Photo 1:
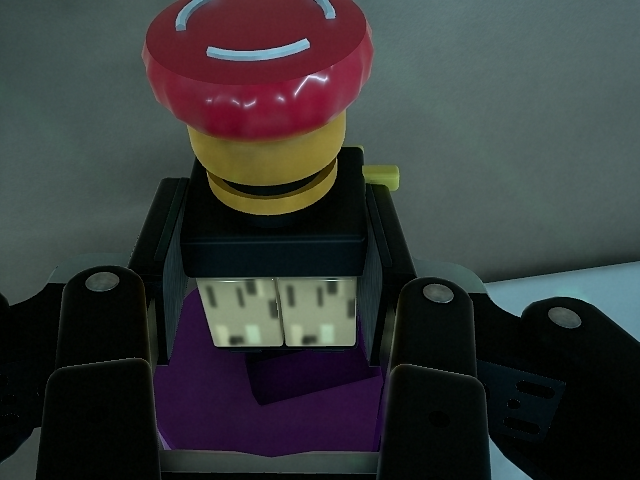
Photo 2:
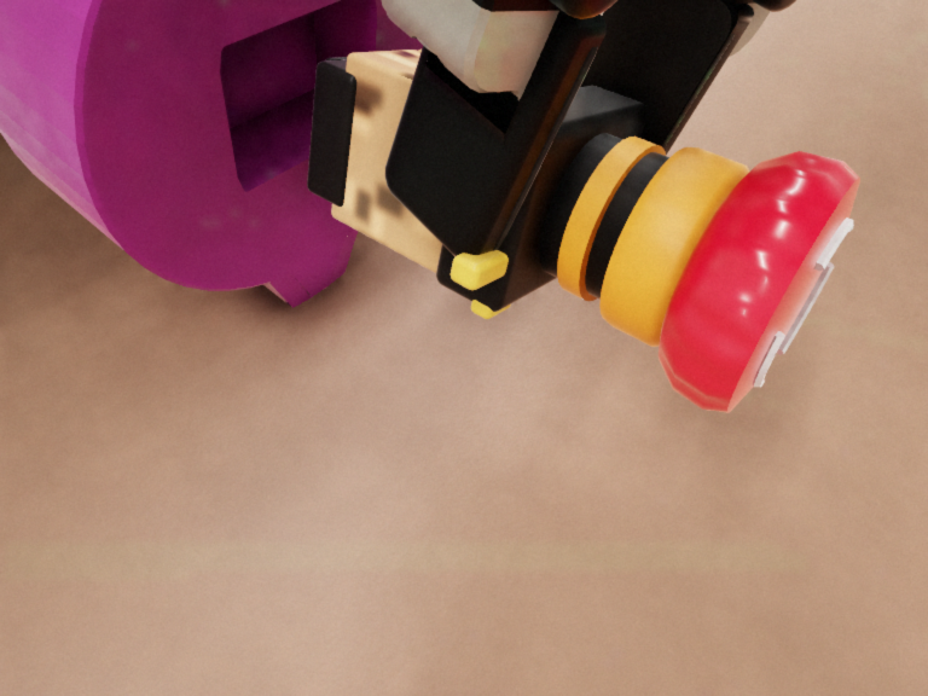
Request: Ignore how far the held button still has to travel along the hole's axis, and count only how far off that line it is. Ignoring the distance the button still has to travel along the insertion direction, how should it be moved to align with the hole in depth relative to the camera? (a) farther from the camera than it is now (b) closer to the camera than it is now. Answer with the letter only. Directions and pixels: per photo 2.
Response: b

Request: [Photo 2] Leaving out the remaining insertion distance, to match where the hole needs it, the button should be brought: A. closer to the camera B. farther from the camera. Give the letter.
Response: A

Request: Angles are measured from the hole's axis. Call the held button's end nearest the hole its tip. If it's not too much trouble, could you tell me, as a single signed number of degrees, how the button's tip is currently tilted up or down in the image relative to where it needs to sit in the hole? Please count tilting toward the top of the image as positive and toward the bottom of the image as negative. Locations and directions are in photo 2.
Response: -6°

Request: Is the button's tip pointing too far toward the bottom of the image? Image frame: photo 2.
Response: Yes

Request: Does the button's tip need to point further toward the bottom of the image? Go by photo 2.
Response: No

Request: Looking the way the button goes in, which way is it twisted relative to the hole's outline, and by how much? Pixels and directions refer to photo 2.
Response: Clockwise, 17°

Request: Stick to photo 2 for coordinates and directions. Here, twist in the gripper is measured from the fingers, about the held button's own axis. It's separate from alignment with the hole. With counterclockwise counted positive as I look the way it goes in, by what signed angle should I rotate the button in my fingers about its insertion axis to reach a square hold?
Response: 3°

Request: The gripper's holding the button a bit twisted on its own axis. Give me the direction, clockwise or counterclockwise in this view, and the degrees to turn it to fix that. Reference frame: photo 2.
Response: Counterclockwise, 3°

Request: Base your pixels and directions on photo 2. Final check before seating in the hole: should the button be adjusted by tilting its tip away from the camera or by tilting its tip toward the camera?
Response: It should be adjusted by tilting its tip 4° toward the camera.

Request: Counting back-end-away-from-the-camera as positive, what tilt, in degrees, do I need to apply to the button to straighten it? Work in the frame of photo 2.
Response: 4 degrees

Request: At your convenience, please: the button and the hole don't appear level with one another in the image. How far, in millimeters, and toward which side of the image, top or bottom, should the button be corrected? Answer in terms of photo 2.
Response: Toward the bottom, 3 mm
